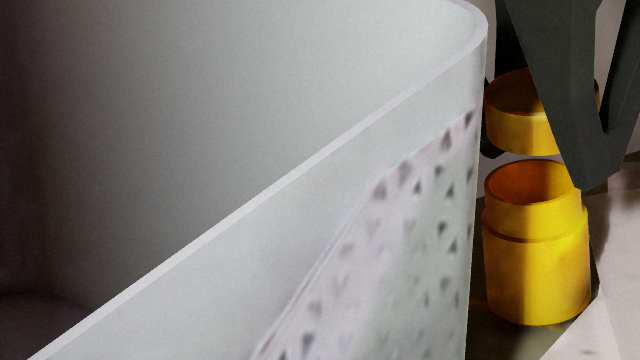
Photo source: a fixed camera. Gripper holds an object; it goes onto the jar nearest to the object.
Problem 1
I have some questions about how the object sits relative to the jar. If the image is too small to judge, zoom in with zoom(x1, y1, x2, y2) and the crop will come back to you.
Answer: zoom(410, 20, 630, 240)
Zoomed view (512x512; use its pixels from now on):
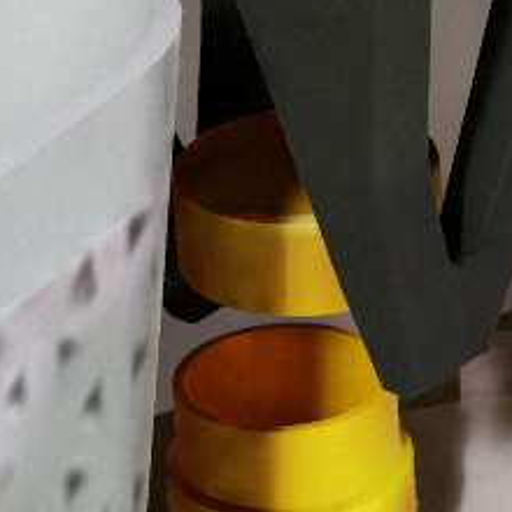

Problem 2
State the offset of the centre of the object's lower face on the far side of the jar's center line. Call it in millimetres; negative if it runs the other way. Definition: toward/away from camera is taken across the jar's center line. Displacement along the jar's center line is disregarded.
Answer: -0.2
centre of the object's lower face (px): x=310, y=252
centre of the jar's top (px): x=283, y=375
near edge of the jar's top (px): x=286, y=432
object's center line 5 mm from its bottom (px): x=307, y=211
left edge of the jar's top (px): x=170, y=382
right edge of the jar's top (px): x=397, y=368
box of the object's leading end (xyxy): [178, 192, 443, 316]
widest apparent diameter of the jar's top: 223 px
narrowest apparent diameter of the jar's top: 108 px
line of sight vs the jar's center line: 61°
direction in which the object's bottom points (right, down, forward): [0.13, 0.87, 0.48]
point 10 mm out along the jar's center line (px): x=278, y=295
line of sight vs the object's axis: 62°
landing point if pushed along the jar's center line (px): x=318, y=374
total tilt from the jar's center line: 1°
